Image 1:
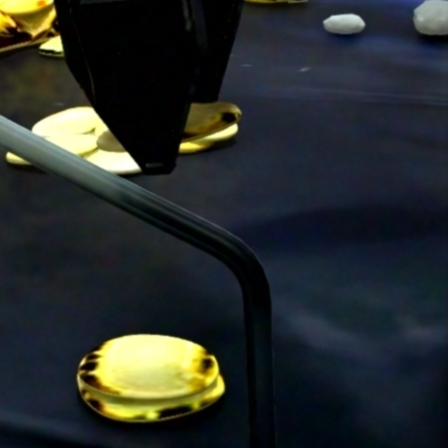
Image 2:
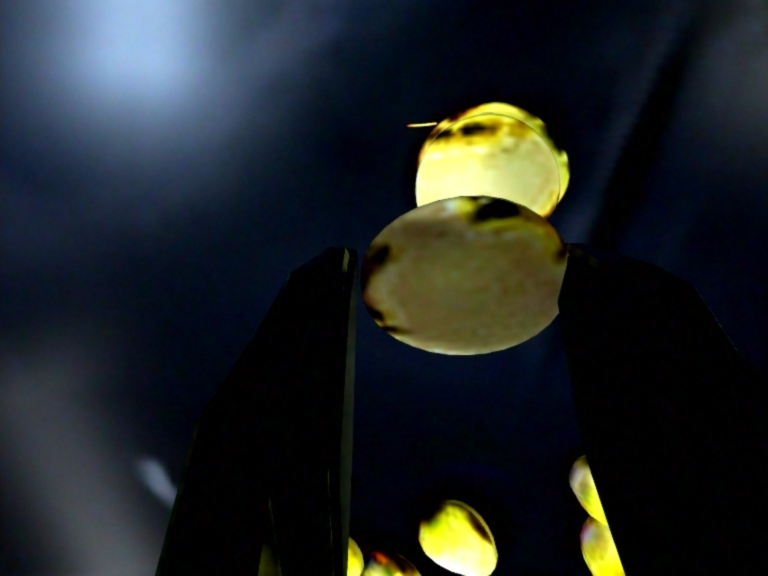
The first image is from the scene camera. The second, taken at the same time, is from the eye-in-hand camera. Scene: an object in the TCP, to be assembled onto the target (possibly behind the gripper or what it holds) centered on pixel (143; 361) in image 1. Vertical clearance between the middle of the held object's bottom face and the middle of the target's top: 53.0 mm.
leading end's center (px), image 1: (169, 134)
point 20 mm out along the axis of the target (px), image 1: (142, 281)
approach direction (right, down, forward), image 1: [0.03, 0.91, 0.41]
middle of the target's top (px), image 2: (486, 191)
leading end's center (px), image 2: (466, 276)
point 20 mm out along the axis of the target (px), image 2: (490, 224)
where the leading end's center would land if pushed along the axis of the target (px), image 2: (462, 170)
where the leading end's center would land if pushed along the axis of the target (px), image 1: (170, 353)
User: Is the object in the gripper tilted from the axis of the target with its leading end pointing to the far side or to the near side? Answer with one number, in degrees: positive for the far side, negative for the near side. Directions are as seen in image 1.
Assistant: -3.3
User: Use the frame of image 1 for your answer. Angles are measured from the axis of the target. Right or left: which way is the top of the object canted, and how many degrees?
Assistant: Left, 11.4 degrees
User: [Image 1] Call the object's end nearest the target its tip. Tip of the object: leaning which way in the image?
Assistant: Right
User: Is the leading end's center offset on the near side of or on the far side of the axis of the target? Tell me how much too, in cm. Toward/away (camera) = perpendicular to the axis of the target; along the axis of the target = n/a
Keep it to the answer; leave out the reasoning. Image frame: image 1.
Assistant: 0.44 cm to the far side
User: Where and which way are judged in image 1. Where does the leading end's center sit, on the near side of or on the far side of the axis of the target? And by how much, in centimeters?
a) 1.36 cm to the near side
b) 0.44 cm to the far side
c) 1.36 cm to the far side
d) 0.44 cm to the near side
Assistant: b
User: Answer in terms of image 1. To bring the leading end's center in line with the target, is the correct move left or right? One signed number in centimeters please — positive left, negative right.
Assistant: +0.64
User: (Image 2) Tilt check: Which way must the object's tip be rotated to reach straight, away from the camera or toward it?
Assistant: The tip must be rotated 11.8° away from the camera.
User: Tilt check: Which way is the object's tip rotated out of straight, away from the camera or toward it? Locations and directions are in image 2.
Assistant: The tip is rotated 11.8° toward the camera.
